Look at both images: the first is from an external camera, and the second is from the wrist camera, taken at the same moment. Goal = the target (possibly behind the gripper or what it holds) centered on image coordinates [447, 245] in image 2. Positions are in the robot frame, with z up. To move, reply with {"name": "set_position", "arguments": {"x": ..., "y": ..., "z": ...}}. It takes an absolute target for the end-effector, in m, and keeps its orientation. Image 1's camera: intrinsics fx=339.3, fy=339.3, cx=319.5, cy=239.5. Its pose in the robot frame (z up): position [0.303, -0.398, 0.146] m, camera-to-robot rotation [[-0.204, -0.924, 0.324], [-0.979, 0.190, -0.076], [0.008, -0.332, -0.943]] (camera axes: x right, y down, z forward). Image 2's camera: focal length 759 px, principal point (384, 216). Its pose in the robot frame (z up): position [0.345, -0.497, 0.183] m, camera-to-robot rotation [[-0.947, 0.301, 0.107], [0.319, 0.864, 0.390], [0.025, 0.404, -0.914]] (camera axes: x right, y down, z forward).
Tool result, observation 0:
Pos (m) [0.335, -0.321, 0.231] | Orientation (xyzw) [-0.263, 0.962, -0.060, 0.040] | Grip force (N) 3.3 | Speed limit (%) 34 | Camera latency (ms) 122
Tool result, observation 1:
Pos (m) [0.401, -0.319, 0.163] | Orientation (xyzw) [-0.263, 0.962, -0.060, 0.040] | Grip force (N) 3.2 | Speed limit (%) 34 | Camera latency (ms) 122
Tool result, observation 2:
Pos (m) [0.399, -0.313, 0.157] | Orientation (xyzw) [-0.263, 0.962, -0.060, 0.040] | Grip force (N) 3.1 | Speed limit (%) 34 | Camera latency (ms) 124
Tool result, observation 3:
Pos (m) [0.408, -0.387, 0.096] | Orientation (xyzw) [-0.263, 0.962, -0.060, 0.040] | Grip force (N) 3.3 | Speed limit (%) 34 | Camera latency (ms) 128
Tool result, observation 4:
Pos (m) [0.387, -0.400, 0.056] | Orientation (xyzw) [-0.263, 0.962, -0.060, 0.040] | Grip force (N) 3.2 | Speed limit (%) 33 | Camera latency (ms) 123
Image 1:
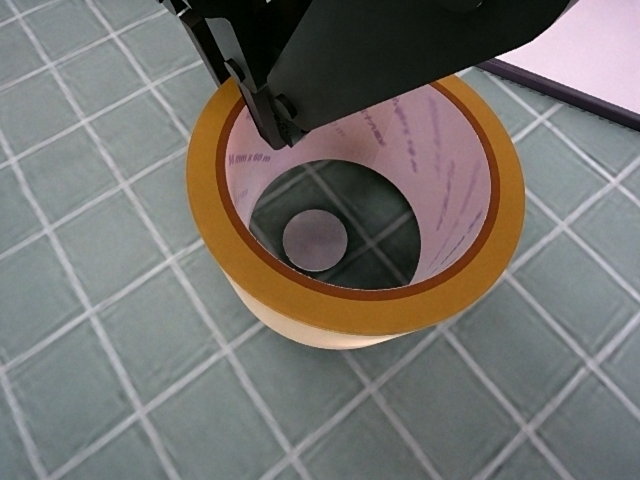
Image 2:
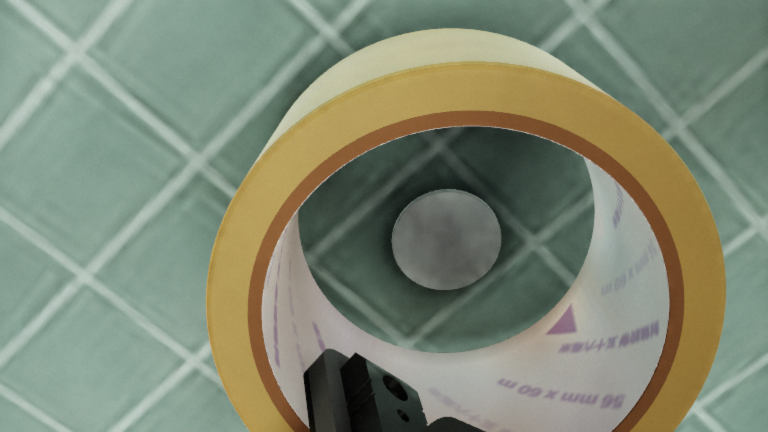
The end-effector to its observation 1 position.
{"name": "set_position", "arguments": {"x": 0.401, "y": -0.319, "z": 0.163}}
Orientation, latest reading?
[-0.263, 0.962, -0.060, 0.040]
